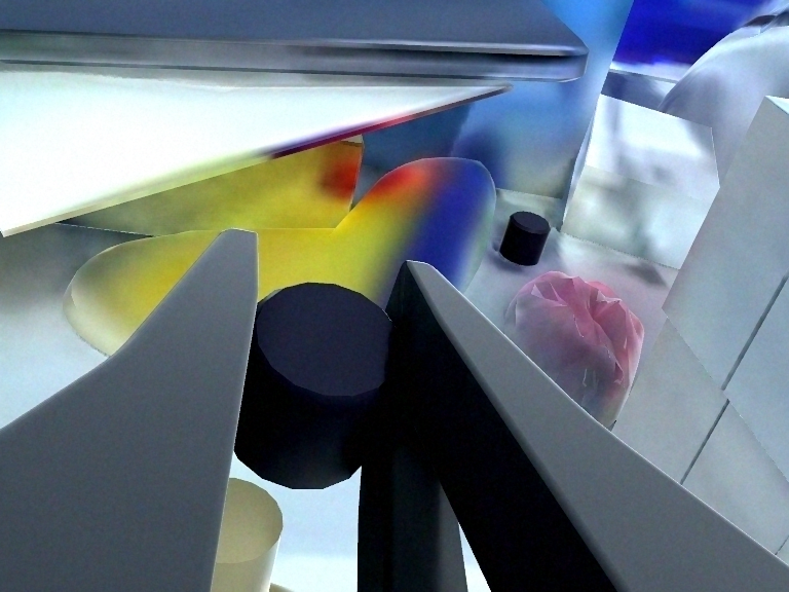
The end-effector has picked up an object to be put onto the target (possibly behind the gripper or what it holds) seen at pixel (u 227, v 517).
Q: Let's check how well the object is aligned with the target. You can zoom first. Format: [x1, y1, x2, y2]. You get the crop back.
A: [30, 192, 430, 592]
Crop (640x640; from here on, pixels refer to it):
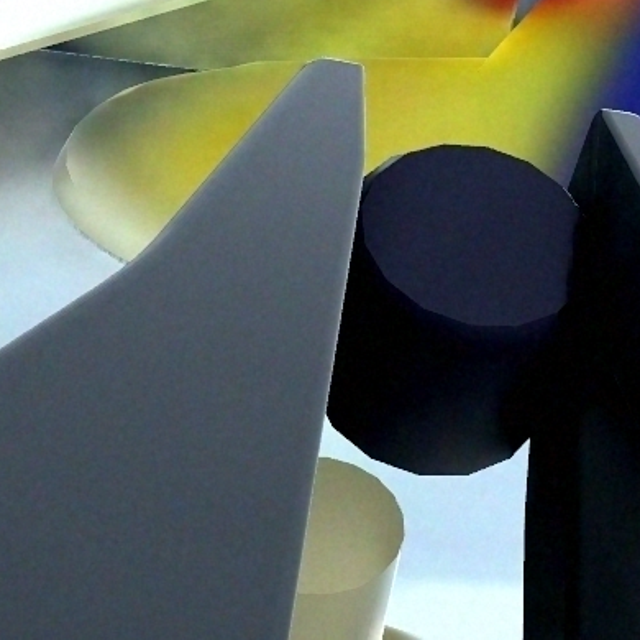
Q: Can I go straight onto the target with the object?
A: Not yet. Tilt the object's back end 4° to the left and 13° away from the viewer, pivoting on its bottom. Move the object 5 mm to the left and 4 mm toward the viewer. Then push it straight on.
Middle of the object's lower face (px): (429, 374)
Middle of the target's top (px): (315, 521)
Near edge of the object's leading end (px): (410, 478)
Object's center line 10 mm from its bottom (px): (463, 275)
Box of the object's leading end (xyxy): [308, 279, 547, 480]
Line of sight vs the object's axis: 36°
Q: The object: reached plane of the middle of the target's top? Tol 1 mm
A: No
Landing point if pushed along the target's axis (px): (403, 494)
